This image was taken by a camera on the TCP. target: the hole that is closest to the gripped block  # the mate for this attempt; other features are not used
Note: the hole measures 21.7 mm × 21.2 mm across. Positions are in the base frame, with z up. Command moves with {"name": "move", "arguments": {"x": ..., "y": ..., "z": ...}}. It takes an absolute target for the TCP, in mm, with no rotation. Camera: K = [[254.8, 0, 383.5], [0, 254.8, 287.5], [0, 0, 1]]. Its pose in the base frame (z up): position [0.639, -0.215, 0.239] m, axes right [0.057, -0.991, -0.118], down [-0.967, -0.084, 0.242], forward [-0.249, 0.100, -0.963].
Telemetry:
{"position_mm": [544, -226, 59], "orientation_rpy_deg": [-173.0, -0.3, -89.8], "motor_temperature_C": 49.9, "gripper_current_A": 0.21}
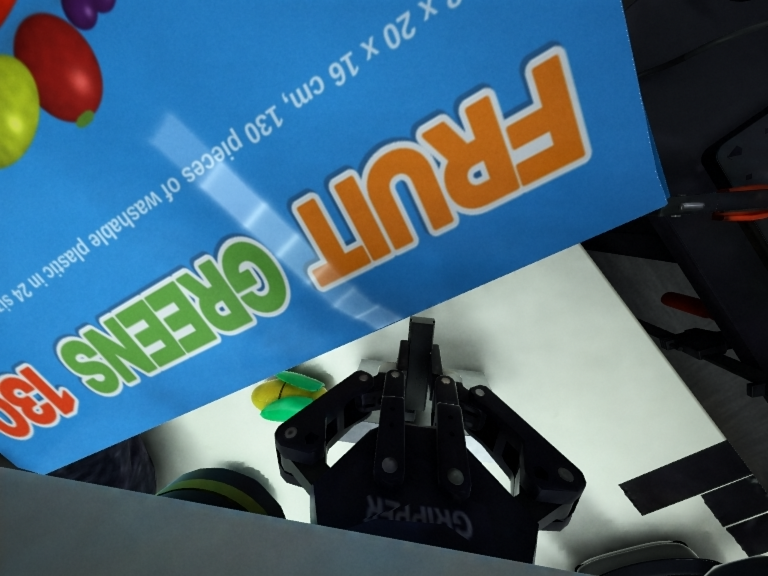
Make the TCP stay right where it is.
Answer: {"name": "move", "arguments": {"x": 544, "y": -226, "z": 59}}

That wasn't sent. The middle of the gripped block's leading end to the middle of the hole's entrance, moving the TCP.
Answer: {"name": "move", "arguments": {"x": 538, "y": -217, "z": 61}}
